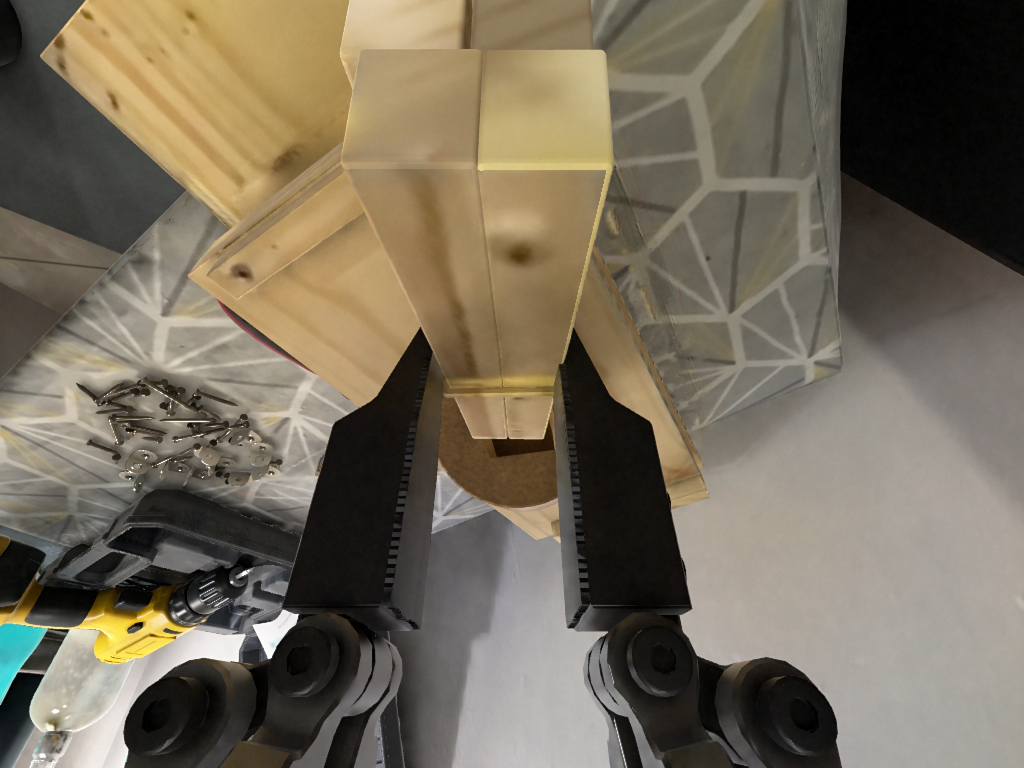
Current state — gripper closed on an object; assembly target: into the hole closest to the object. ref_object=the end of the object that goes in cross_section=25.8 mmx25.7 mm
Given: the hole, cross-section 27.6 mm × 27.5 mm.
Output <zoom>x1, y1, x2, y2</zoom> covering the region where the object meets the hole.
<zoom>380, 260, 640, 520</zoom>
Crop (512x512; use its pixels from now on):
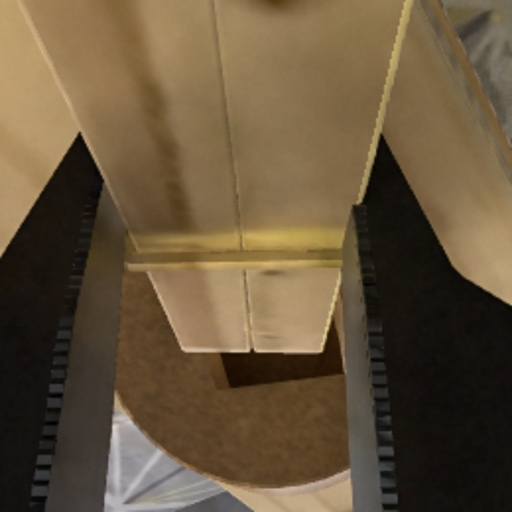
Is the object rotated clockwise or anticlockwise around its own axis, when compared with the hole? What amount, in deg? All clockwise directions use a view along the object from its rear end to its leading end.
Clockwise, 7°
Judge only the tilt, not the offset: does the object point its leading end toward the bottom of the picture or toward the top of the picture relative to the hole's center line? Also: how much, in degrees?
Down, 1°
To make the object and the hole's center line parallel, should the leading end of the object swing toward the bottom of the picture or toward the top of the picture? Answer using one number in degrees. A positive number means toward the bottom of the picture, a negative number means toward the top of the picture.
-1
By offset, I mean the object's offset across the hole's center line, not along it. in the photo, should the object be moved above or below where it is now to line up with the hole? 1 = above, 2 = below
2
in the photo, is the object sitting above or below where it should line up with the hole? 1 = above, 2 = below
1
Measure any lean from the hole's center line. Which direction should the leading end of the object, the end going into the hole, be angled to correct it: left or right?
right
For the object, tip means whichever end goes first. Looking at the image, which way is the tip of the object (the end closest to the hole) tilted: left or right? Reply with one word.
left
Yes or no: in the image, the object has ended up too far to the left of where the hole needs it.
Yes
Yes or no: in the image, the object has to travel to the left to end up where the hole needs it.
No
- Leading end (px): (246, 278)
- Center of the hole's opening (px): (268, 309)
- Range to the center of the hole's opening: 16.2 cm
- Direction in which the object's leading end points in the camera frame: [0.01, 0.32, 0.95]
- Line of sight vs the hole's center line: 14°
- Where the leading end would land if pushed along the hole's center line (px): (254, 300)
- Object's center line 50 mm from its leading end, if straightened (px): (206, 162)
